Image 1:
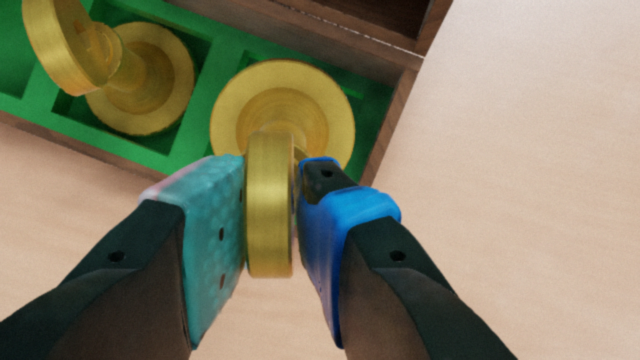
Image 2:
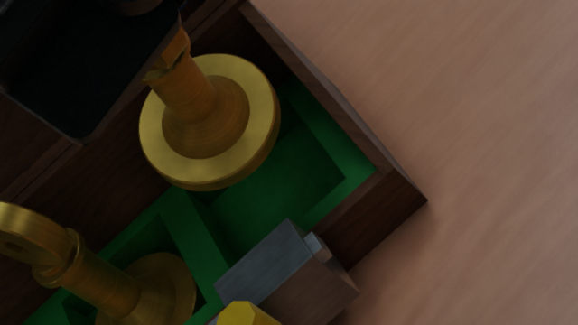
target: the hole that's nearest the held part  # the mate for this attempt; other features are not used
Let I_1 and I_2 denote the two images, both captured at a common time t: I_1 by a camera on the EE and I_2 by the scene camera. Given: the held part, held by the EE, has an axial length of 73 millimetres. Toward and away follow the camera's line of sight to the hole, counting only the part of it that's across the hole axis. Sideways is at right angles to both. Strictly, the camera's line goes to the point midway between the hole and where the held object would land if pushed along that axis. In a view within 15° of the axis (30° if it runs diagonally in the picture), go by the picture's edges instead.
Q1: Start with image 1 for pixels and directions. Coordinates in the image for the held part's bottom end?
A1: (283, 128)
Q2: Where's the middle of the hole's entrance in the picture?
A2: (280, 132)
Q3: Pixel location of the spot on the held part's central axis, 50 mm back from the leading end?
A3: (274, 188)
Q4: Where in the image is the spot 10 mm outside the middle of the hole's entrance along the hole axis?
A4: (277, 129)
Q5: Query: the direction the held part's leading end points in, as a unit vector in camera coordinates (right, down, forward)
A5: [-0.02, -0.33, 0.95]
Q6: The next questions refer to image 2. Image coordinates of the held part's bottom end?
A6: (212, 125)
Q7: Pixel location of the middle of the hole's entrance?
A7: (261, 184)
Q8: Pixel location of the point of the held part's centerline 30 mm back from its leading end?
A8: (174, 76)
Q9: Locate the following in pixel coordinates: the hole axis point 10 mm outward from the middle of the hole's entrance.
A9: (241, 168)
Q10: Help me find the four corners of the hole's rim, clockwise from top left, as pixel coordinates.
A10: (183, 189), (285, 95), (346, 177), (234, 278)
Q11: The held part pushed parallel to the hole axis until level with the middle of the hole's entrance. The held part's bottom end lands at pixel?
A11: (271, 175)
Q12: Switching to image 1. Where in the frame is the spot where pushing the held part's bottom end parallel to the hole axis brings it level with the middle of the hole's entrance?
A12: (292, 137)
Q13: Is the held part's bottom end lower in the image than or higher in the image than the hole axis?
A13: lower
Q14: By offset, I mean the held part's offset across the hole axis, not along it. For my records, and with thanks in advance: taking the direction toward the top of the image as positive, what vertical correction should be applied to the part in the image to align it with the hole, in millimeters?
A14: +1.8 mm
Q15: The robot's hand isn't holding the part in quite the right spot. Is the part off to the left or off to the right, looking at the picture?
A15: It's off to the right.
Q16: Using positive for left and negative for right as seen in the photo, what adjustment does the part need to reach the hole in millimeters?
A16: +3.7 mm
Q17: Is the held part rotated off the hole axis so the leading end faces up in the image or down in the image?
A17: up
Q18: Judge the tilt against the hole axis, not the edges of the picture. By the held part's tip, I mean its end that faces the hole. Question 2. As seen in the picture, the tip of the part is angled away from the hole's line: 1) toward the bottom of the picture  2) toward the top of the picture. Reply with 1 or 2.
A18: 2
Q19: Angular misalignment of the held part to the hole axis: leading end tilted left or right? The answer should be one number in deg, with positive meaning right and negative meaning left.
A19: -3
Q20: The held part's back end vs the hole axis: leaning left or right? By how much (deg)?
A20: right, 3°
